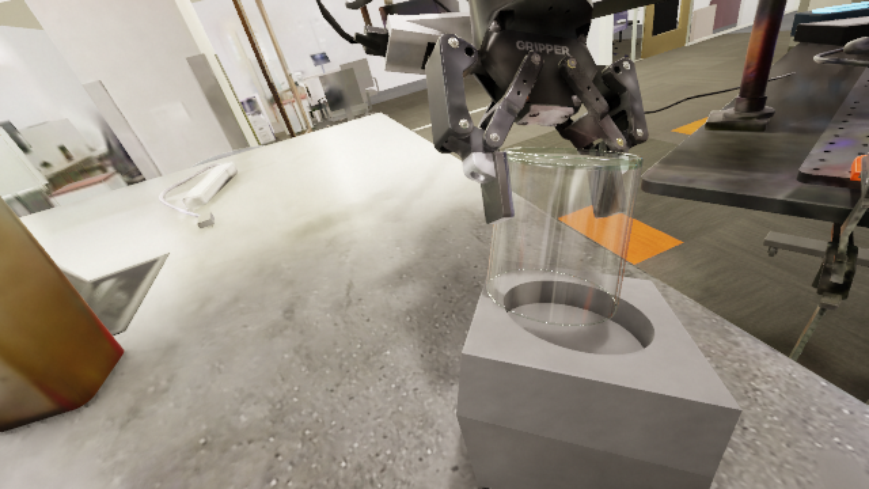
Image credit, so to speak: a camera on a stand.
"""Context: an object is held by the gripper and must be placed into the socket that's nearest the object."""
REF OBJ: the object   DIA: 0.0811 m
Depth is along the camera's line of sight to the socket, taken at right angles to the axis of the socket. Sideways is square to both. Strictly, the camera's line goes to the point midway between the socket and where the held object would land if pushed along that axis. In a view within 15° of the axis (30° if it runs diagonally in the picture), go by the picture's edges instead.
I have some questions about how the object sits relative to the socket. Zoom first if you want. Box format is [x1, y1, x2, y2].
[450, 80, 760, 390]
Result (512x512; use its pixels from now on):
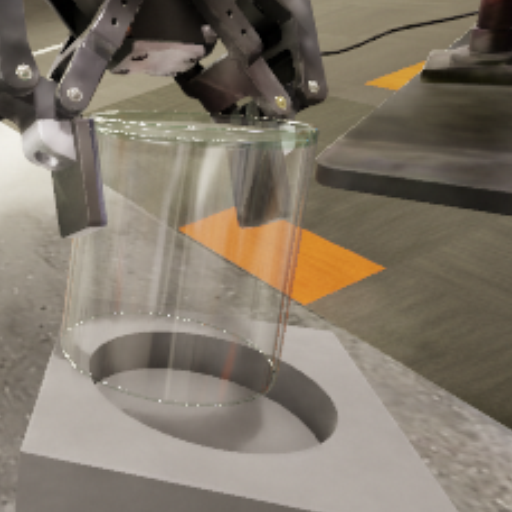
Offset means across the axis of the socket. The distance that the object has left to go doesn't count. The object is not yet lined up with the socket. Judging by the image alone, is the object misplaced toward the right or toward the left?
Toward the left
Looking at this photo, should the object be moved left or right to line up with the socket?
It should be moved right.
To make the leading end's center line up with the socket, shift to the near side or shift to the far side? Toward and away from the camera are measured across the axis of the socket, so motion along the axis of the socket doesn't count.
Near side
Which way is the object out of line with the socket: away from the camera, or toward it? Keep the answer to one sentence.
It is out of line away from the camera.
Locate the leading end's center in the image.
(163, 354)
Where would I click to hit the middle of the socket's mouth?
(206, 381)
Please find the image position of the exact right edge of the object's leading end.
(276, 376)
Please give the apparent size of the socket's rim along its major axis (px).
255
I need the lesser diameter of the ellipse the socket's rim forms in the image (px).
108
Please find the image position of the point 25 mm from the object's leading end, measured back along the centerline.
(172, 294)
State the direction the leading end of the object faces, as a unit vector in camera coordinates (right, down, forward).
[-0.03, 0.95, 0.32]
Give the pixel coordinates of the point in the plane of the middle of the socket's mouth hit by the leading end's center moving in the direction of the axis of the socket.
(163, 355)
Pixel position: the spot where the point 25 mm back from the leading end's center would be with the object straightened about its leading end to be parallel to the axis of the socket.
(173, 295)
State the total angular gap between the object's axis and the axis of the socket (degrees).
1.5
